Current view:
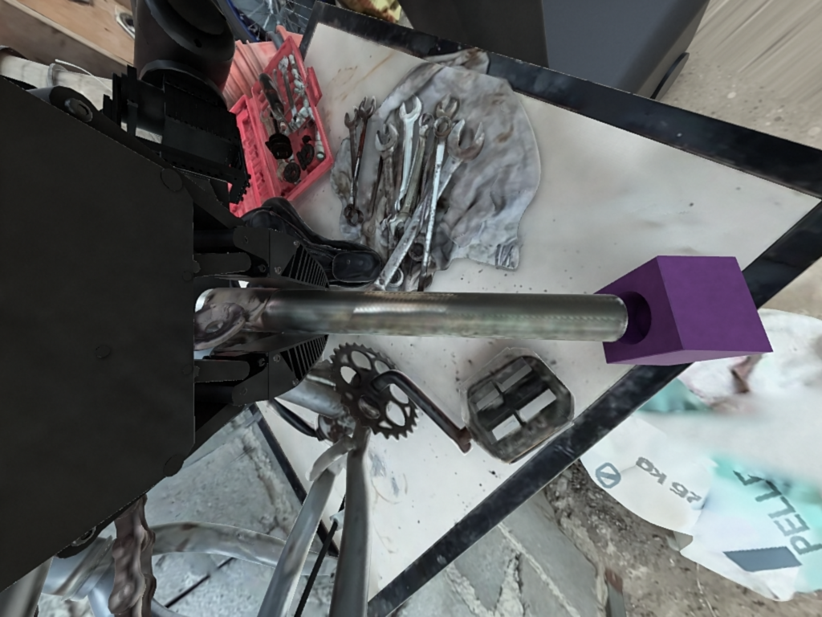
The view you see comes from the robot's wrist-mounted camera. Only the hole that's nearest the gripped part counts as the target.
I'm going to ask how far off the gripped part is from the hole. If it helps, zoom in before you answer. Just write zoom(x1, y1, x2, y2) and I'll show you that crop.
zoom(430, 120, 770, 460)
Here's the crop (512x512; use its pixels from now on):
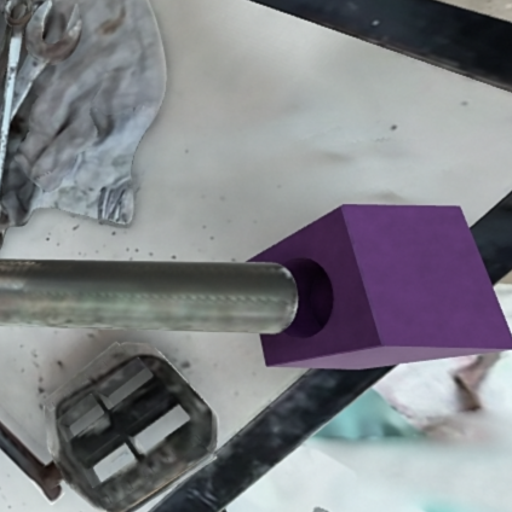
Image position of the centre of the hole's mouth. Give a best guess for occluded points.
(298, 297)
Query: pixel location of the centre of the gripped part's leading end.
(272, 298)
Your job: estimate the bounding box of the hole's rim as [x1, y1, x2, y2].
[269, 257, 333, 338]
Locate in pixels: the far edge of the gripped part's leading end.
(250, 297)
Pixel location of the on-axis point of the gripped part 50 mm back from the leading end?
(140, 295)
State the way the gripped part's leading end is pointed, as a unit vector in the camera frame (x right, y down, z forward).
[1.00, 0.02, -0.07]
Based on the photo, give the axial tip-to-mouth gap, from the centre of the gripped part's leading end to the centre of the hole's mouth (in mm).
11.1 mm
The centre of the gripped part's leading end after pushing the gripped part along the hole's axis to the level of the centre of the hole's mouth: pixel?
(301, 298)
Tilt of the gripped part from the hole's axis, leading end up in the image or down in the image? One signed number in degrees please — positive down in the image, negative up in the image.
0
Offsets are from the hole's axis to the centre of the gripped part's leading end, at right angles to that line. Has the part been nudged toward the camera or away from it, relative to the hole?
Toward it
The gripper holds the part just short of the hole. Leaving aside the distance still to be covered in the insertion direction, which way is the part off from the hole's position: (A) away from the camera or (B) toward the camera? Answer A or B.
B
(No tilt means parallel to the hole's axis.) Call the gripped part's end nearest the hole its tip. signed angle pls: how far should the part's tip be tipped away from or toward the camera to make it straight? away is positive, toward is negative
+2°
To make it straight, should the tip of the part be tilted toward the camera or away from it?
The tip should be tilted 2° away from the camera.
